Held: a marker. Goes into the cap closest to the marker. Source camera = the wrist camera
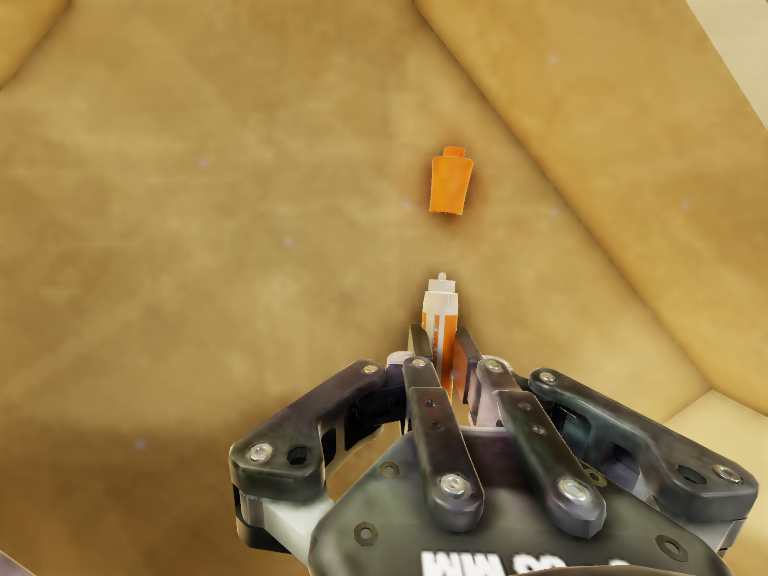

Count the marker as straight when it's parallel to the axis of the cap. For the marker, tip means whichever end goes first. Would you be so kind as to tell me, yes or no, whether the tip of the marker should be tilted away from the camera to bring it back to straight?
No

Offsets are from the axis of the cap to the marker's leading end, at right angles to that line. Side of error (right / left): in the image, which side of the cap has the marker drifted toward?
Right

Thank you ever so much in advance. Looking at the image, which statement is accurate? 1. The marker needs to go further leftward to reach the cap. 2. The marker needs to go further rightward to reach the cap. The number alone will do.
1

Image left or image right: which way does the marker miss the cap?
Image right

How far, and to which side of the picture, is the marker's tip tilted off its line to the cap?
4° to the left
